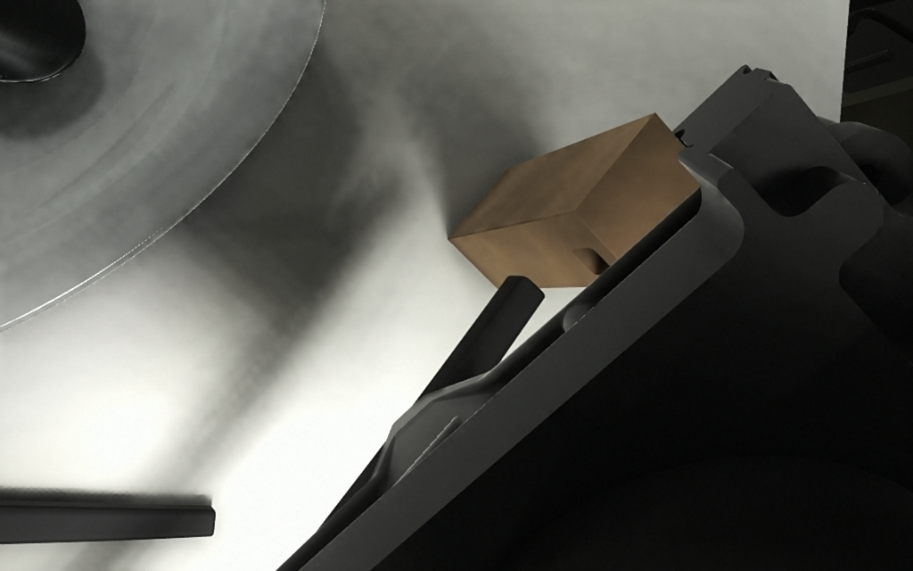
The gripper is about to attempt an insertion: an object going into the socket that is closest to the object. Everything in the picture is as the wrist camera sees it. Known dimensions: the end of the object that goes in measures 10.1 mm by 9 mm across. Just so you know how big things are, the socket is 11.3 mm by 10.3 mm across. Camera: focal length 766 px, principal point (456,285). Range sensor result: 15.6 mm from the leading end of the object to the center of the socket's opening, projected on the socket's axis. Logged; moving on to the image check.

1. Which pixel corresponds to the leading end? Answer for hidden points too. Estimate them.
(527,284)
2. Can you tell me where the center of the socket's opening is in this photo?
(593,261)
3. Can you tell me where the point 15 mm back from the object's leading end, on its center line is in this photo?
(494,330)
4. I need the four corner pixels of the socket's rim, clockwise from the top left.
(569,249), (591,246), (617,274), (594,275)
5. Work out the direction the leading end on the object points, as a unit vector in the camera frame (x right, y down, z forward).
[0.58, -0.77, 0.26]
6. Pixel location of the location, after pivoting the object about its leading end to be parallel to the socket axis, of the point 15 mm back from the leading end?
(492,328)
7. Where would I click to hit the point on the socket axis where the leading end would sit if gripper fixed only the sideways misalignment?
(557,306)
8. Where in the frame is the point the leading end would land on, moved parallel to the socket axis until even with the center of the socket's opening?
(563,241)
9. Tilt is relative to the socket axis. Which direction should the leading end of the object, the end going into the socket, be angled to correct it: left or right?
right
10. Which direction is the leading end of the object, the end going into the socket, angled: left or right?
left
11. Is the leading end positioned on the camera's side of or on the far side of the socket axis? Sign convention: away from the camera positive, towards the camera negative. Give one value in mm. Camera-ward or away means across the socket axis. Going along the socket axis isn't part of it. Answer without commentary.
1.5
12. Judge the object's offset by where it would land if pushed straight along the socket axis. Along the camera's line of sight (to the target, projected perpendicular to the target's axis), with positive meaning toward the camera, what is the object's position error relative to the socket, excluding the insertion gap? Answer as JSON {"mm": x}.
{"mm": -1.5}
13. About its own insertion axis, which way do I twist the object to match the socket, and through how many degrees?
Counterclockwise, through 6 degrees.
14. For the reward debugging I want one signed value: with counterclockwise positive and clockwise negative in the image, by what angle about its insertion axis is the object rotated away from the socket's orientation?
-6°
